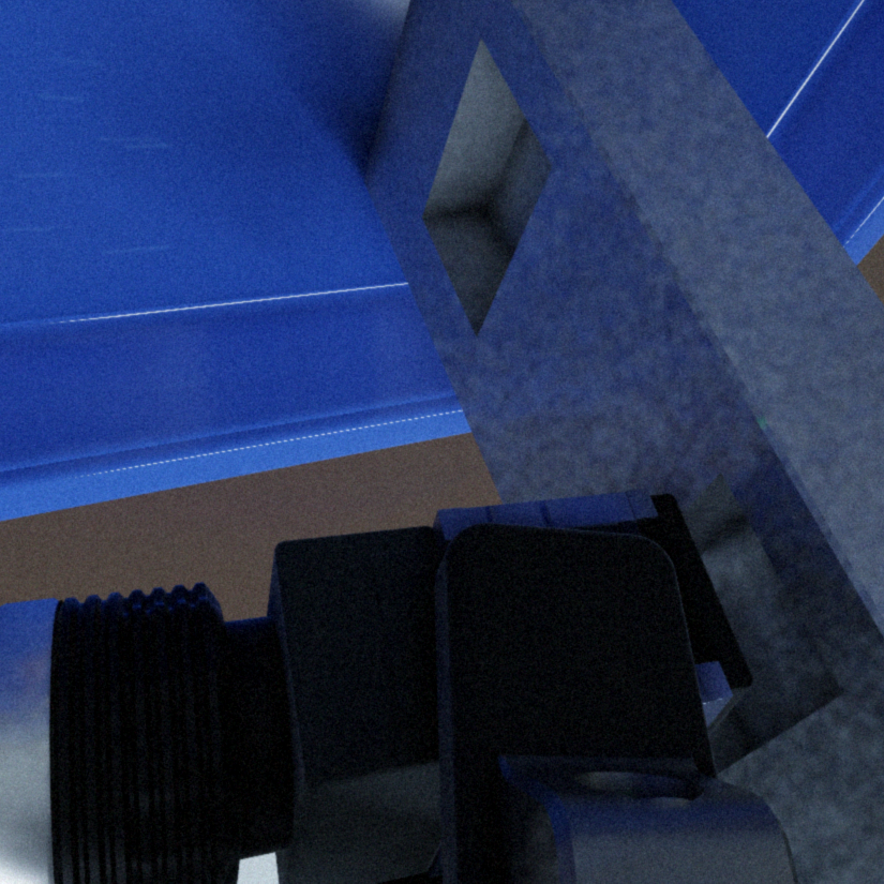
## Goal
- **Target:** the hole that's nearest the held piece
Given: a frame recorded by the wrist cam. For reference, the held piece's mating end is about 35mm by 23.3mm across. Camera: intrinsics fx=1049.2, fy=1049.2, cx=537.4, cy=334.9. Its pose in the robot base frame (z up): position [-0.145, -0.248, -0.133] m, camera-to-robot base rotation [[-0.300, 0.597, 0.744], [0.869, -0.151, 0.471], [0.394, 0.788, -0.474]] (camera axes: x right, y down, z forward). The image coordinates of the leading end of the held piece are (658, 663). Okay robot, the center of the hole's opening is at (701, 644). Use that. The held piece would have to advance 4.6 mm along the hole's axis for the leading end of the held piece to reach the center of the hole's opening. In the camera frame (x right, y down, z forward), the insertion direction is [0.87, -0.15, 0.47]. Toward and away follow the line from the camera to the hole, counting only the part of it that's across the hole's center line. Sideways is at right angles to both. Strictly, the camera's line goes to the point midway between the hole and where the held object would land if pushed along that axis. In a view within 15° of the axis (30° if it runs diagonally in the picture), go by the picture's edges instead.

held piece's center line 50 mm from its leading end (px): (180, 744)
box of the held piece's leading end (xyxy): [586, 489, 759, 821]
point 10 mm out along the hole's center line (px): (626, 671)
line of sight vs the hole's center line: 58°
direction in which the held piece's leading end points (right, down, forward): [0.93, -0.04, 0.36]
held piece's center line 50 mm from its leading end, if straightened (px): (195, 832)
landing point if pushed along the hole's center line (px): (692, 650)
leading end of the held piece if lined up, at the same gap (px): (667, 656)

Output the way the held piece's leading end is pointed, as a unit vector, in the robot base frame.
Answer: [-0.03, 0.99, 0.17]

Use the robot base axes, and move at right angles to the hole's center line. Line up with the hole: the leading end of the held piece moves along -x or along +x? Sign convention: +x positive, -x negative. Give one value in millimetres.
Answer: -2.4

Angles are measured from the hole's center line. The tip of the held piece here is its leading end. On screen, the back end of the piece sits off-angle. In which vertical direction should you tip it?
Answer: Down

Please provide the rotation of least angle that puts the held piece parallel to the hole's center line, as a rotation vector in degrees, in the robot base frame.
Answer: [-10, 0, -2]

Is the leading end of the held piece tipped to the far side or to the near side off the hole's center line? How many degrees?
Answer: near side, 4°

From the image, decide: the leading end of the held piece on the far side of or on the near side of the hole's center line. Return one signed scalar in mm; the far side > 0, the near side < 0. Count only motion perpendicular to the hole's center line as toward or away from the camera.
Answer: 2.4

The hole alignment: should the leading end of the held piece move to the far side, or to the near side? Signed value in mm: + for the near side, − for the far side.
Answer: 2.4

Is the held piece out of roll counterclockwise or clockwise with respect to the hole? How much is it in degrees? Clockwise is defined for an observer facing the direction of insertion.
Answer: counterclockwise, 8°

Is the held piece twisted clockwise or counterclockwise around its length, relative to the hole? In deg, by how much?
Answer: counterclockwise, 8°

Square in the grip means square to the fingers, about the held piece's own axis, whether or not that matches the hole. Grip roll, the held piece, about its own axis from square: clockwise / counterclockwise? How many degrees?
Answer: counterclockwise, 1°

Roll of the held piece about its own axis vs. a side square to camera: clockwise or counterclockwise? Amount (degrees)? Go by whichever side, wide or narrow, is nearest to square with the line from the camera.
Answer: counterclockwise, 23°
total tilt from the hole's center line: 10°
